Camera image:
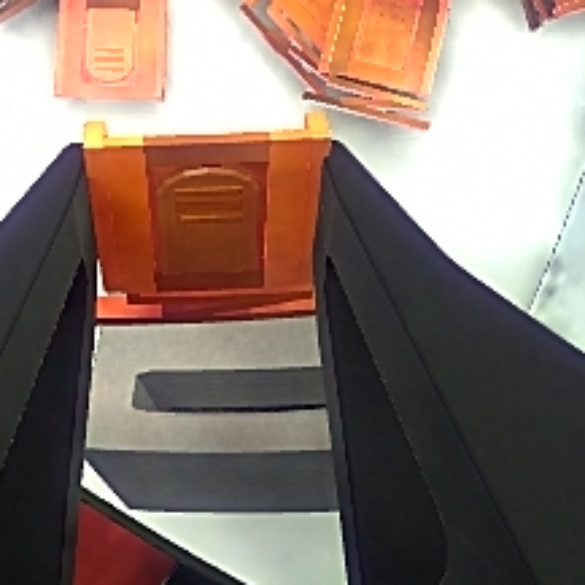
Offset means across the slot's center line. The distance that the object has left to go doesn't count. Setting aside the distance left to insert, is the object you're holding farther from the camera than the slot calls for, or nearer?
Farther

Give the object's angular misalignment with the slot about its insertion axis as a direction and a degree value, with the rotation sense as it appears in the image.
anticlockwise 8 deg

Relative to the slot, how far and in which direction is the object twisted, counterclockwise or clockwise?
It's twisted 8° counterclockwise.

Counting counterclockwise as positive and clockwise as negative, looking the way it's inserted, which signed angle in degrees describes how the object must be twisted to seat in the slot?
-8°

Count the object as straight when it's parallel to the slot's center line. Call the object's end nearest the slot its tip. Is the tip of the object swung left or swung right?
It's swung left.

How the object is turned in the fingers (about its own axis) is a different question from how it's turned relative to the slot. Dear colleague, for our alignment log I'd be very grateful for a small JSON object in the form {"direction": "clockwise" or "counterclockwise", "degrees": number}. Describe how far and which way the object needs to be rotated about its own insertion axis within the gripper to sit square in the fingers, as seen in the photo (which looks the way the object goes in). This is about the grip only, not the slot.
{"direction": "clockwise", "degrees": 2}

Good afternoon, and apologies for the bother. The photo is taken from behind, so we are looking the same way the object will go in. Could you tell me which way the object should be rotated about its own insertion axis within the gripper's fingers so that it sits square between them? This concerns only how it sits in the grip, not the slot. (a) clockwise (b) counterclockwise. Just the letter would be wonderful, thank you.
a

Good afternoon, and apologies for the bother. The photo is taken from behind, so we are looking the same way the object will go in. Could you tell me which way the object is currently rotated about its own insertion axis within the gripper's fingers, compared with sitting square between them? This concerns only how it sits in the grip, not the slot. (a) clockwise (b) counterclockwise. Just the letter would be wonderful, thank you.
b
